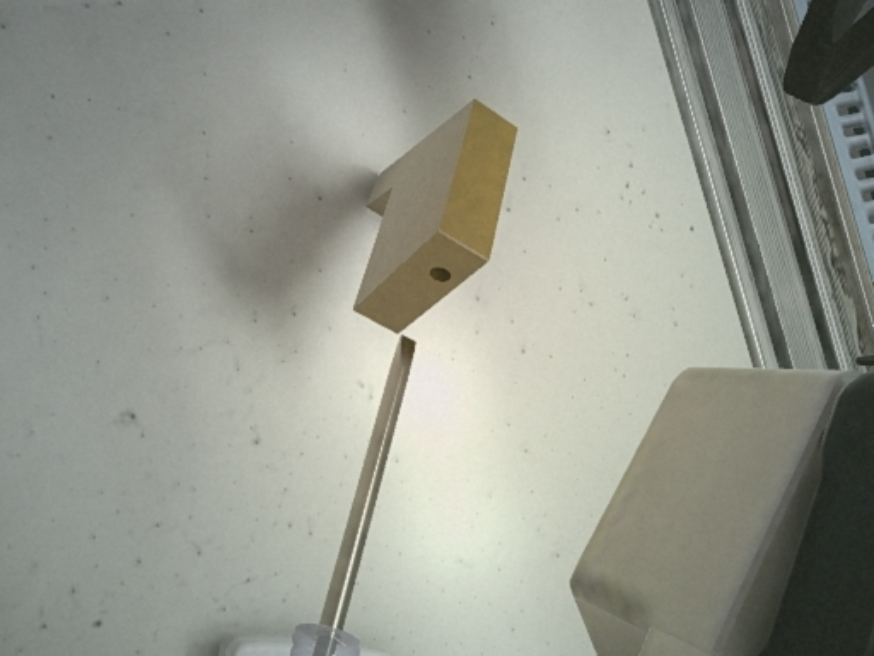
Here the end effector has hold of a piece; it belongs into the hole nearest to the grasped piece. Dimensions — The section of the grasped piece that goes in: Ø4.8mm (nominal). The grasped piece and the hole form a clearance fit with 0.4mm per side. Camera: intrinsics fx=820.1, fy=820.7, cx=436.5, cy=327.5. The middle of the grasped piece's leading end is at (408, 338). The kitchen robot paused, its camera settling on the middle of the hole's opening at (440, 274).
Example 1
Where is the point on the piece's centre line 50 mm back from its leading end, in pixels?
(356, 531)
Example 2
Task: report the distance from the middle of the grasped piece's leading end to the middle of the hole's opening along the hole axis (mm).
20 mm
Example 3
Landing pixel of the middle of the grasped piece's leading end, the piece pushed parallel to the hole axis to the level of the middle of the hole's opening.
(425, 275)
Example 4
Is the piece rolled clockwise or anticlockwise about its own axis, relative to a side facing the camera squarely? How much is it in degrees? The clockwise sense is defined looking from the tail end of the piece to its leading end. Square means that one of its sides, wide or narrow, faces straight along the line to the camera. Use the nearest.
Hard to tell from this view: probably between 30.0° clockwise and 4.0° anticlockwise. A closer look or another angle would help.
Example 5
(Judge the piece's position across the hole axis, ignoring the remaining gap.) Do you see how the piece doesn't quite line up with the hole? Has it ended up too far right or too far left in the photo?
It's ended up too far left.
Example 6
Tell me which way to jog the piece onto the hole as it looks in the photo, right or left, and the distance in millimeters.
Right, 4 millimeters
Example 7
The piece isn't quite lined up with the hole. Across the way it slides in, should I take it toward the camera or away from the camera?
toward
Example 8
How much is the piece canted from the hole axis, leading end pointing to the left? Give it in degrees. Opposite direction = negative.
0.1
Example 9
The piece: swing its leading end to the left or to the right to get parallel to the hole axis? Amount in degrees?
right, 0.1°
